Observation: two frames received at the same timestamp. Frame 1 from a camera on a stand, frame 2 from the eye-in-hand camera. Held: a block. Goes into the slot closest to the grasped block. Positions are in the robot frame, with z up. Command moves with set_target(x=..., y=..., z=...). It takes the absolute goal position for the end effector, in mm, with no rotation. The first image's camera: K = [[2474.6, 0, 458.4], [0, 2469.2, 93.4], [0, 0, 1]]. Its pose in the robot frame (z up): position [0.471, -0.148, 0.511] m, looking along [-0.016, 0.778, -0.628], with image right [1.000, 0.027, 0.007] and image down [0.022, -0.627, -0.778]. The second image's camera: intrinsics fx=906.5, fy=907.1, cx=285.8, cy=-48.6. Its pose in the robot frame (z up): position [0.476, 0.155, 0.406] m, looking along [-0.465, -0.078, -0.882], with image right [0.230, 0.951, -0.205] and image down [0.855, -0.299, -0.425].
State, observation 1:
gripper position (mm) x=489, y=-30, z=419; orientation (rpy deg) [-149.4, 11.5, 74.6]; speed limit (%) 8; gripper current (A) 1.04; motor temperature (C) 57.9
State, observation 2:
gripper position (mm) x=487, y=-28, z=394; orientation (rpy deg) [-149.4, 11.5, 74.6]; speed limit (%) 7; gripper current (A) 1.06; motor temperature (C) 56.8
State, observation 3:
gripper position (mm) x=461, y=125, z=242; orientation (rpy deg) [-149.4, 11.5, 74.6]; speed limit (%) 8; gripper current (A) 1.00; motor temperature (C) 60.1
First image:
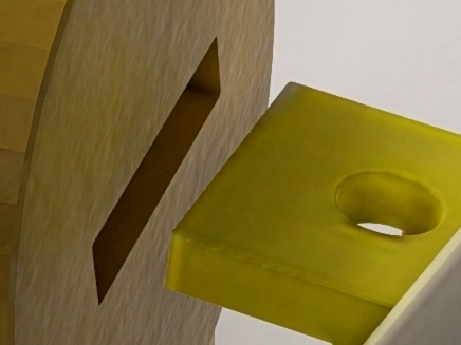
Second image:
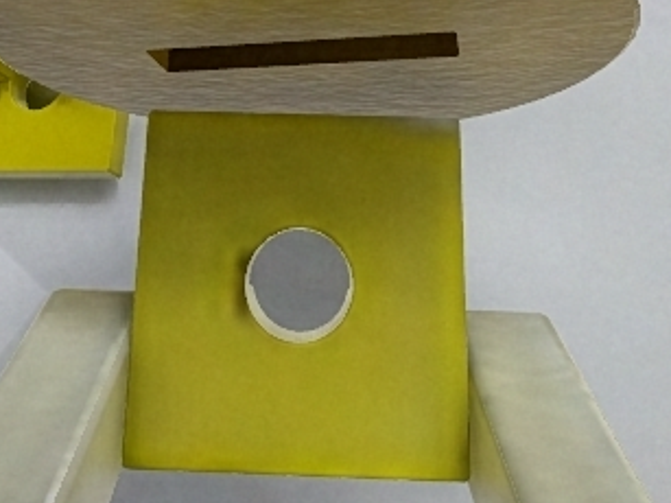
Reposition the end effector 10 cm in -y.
set_target(x=461, y=25, z=242)
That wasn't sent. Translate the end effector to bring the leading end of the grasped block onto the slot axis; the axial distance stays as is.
set_target(x=461, y=125, z=242)
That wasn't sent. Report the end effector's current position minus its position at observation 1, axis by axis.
x=-28, y=155, z=-177
